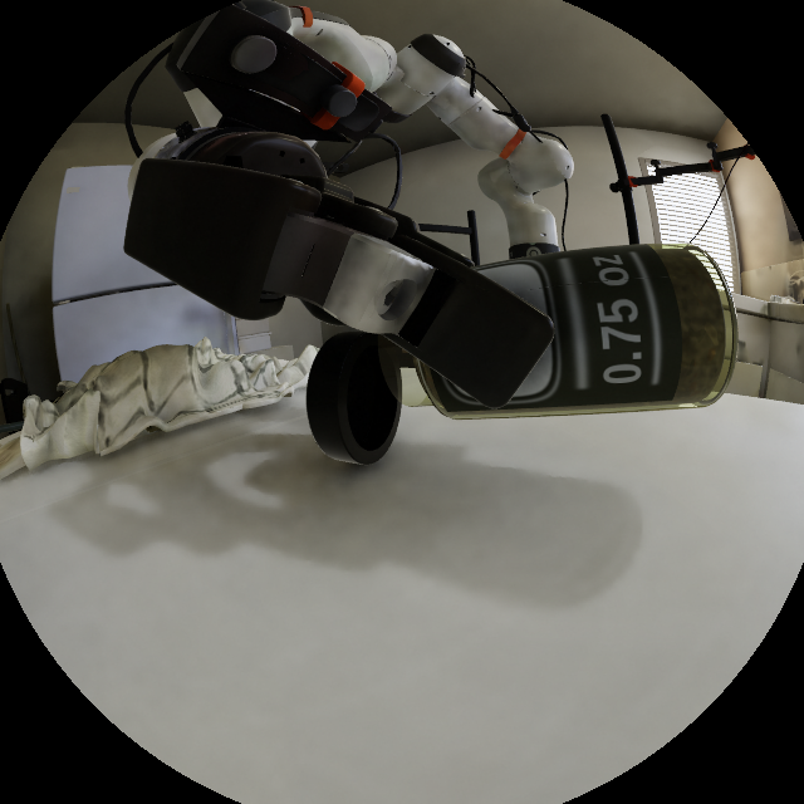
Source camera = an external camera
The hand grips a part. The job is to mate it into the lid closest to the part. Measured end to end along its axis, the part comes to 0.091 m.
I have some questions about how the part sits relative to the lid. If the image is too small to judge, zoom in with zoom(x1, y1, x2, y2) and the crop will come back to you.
zoom(280, 110, 780, 610)
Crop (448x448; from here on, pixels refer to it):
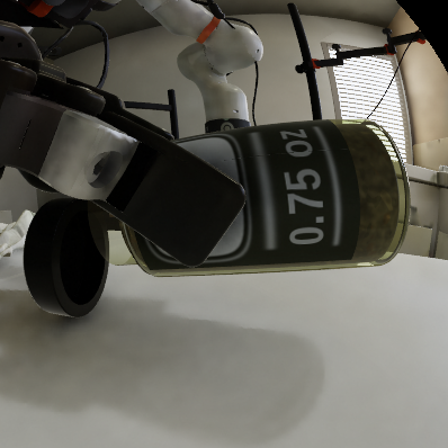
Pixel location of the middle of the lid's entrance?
x=86, y=257
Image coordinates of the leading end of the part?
x=115, y=217
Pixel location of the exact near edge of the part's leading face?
x=87, y=213
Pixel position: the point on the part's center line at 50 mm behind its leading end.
x=261, y=199
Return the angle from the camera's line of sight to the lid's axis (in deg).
62°
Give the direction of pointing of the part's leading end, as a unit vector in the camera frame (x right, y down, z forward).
[-0.86, 0.05, 0.52]
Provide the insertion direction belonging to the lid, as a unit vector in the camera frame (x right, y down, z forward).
[-0.92, -0.05, 0.39]
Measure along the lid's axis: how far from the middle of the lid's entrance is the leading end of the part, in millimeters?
10 mm
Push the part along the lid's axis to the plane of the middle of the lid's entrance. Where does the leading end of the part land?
x=89, y=217
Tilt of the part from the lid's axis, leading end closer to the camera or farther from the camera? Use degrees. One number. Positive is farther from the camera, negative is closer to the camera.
8
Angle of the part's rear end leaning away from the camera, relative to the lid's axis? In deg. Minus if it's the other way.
-8
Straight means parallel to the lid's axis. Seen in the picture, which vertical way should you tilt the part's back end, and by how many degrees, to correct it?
Down, 7°
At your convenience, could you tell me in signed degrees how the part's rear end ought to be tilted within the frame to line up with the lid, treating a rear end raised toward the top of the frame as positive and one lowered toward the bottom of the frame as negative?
-7°
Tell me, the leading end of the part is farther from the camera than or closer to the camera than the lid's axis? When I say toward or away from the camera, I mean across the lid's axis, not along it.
Farther
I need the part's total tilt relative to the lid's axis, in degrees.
10°
